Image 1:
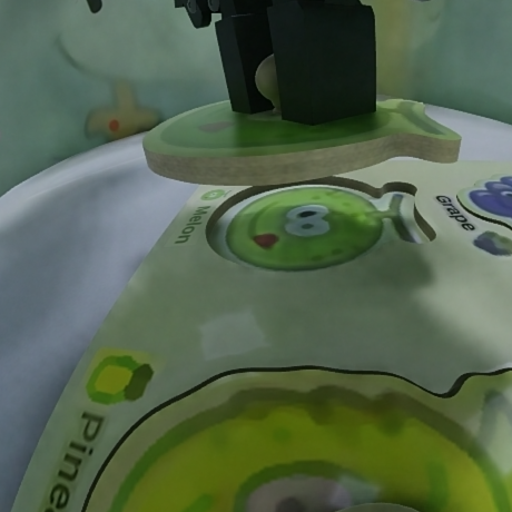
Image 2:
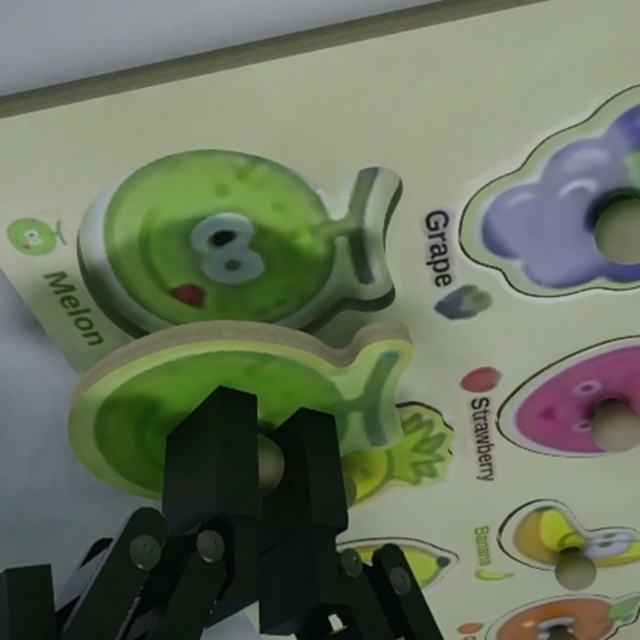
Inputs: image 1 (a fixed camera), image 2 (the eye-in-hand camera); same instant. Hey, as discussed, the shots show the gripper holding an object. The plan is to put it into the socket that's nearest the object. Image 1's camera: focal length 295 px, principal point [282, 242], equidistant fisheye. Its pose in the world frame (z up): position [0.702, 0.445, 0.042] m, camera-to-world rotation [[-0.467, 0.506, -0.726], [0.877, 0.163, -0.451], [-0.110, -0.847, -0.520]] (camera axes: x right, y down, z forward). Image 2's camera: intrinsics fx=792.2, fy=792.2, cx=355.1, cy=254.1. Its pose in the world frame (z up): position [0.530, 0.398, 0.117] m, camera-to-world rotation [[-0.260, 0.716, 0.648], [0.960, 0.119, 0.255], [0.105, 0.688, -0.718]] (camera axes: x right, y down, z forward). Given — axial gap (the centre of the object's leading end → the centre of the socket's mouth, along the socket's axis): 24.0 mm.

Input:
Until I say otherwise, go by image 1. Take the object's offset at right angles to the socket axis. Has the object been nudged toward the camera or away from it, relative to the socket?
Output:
Toward it
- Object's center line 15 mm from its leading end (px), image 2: [262, 481]
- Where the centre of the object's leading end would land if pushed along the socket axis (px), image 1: [314, 228]
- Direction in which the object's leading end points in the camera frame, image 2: [-0.17, -0.73, 0.66]
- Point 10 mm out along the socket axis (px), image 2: [253, 299]
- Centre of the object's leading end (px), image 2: [254, 404]
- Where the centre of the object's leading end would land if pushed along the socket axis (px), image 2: [253, 305]
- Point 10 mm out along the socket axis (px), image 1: [322, 171]

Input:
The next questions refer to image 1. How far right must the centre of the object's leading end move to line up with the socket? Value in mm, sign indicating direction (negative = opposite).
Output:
2.8
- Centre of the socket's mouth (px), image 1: [324, 206]
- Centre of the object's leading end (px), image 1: [306, 126]
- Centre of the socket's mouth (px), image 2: [253, 261]

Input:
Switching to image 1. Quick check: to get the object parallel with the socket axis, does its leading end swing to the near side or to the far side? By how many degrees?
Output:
Near side, 4.6°
